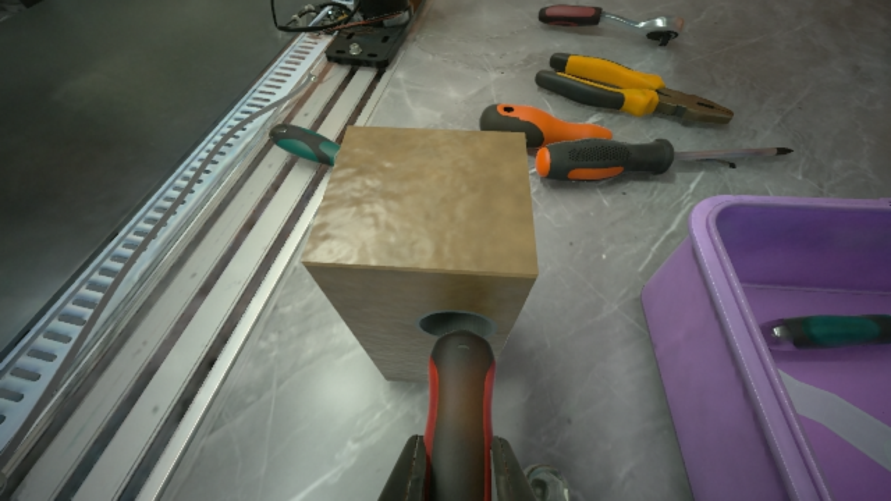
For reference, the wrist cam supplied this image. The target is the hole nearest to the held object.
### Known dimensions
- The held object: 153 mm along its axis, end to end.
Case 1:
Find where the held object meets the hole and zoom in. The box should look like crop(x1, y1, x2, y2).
crop(370, 261, 610, 501)
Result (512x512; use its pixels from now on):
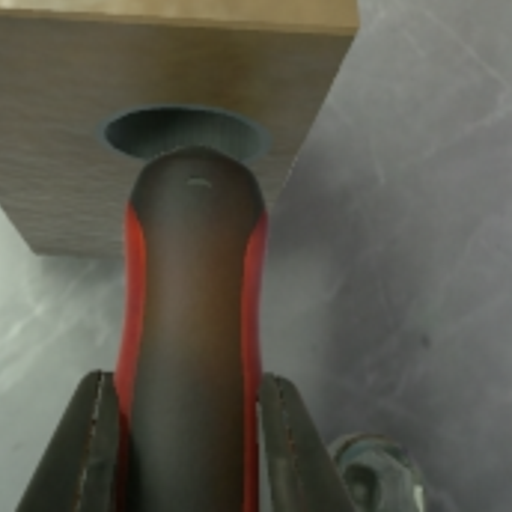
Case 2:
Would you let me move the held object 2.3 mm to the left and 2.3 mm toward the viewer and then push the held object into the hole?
Not yet. Tilt the held object's rear end 6 degrees toward the viewer, pivoting on its leading end. Then make that move, and push it straight in.
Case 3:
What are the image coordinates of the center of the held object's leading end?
[199, 151]
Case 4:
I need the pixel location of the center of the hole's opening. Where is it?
[183, 139]
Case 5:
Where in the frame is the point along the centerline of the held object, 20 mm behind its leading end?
[192, 302]
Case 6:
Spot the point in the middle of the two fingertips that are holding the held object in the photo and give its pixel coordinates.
[186, 420]
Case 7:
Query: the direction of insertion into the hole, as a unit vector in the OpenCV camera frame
[0.06, -0.84, 0.54]
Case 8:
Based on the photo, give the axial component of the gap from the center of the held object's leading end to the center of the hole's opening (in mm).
0.9
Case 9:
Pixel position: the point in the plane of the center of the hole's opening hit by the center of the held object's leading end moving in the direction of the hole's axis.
[199, 145]
